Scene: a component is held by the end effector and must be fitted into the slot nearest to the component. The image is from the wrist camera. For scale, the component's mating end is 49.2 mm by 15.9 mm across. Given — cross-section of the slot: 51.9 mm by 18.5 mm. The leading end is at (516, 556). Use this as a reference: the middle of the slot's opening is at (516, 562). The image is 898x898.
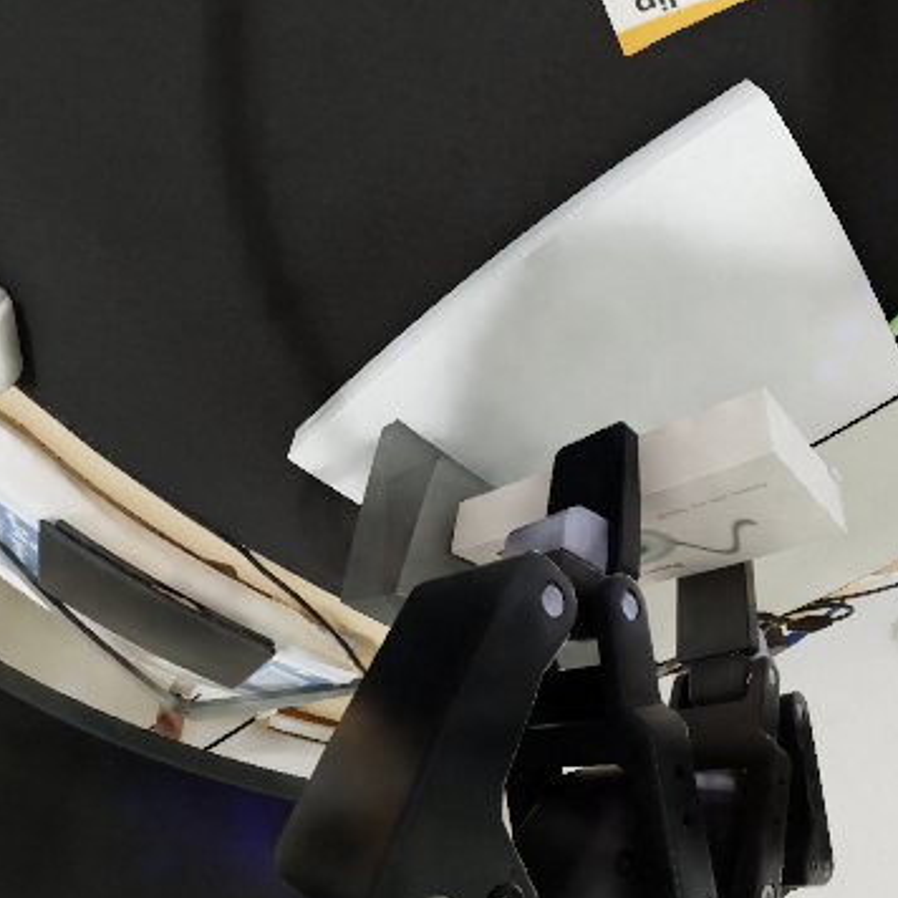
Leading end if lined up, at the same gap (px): (522, 560)
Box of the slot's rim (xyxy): [446, 496, 573, 618]
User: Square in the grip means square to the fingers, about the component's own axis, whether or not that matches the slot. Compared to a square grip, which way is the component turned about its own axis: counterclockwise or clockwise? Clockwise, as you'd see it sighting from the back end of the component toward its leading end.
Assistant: Counterclockwise
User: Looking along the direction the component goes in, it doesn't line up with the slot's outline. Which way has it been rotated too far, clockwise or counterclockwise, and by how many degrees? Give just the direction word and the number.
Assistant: counterclockwise 6.0
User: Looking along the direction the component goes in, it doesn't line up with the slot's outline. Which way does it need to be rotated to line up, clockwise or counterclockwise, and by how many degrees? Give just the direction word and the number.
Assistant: clockwise 6.0
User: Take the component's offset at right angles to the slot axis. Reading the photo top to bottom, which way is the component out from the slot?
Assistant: Toward the top
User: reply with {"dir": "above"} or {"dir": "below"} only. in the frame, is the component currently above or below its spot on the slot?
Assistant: {"dir": "above"}
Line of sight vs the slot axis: 46.2 degrees
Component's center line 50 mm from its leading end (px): (653, 518)
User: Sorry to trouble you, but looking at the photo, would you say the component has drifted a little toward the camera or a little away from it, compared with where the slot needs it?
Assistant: toward
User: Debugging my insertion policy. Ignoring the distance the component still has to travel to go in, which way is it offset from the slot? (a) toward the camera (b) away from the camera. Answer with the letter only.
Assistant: a
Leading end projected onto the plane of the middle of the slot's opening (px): (509, 557)
